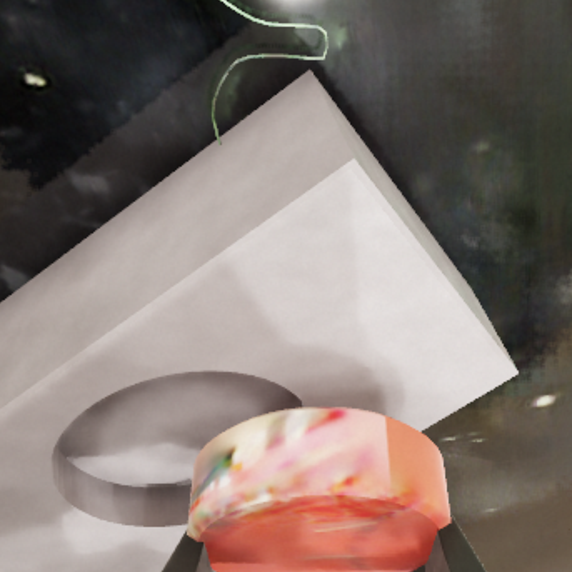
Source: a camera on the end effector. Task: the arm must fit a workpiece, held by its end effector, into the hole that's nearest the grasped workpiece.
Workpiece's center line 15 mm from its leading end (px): [320, 534]
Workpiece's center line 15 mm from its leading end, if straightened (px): [337, 529]
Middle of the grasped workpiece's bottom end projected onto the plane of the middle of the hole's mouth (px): [309, 433]

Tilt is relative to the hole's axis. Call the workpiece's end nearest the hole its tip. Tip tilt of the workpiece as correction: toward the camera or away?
As correction, the tip should be tilted 5° away from the camera.

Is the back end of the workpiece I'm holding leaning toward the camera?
No.
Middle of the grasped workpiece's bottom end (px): [319, 467]

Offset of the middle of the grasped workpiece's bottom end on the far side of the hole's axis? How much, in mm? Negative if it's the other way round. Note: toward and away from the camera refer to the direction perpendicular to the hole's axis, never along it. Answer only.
+1.8

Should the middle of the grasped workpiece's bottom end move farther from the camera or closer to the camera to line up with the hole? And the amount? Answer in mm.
Closer, 1.8 mm
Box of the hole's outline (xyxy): [51, 371, 313, 526]
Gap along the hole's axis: 9.3 mm
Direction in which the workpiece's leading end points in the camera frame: [-0.05, -0.80, 0.60]
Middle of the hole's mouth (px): [189, 457]

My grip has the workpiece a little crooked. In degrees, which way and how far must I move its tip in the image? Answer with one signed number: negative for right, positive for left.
13°

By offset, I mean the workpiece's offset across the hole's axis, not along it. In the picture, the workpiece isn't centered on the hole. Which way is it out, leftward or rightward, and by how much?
Rightward, 26.1 mm
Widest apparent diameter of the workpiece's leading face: 243 px
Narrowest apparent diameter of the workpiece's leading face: 116 px
